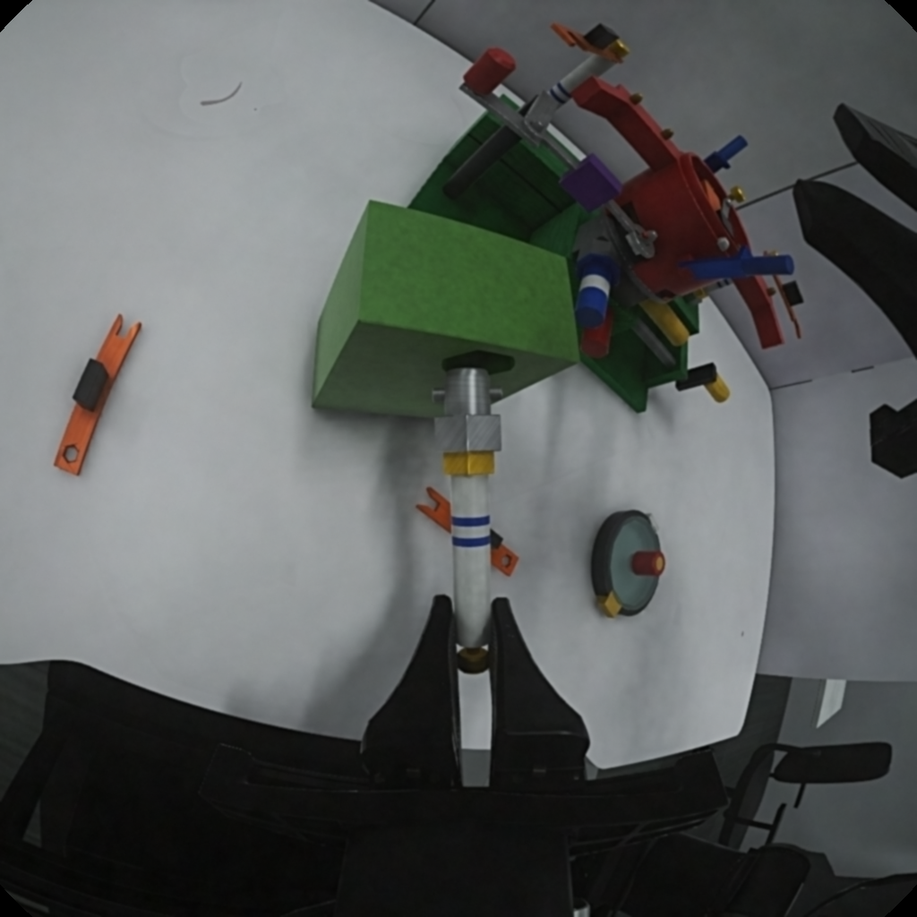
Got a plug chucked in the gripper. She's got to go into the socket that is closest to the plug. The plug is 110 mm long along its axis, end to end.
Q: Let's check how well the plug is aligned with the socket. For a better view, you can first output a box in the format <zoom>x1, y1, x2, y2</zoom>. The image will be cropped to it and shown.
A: <zoom>260, 300, 660, 700</zoom>
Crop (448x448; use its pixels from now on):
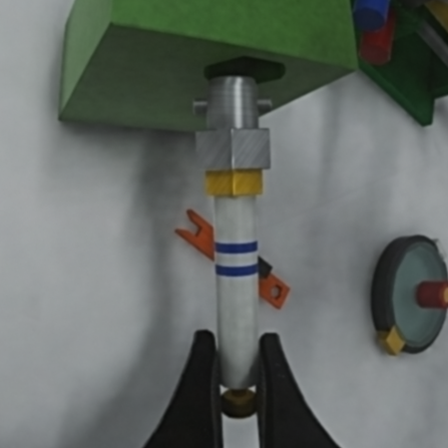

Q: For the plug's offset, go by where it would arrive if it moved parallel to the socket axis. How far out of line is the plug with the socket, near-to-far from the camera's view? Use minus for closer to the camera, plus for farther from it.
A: -1.8 mm

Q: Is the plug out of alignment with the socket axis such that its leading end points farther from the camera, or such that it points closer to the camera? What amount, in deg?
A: Closer, 10°

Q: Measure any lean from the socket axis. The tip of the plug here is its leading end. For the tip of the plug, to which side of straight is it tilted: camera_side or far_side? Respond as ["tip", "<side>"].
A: ["tip", "camera_side"]

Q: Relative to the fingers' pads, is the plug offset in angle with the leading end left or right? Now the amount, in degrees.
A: 0°

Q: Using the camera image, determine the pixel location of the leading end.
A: (231, 79)

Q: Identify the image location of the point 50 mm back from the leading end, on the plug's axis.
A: (235, 240)

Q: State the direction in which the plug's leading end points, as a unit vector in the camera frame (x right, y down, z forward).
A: [-0.03, -1.00, -0.02]

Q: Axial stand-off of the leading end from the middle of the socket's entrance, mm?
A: 3.0 mm

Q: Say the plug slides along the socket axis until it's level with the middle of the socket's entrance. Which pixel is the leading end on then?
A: (231, 70)
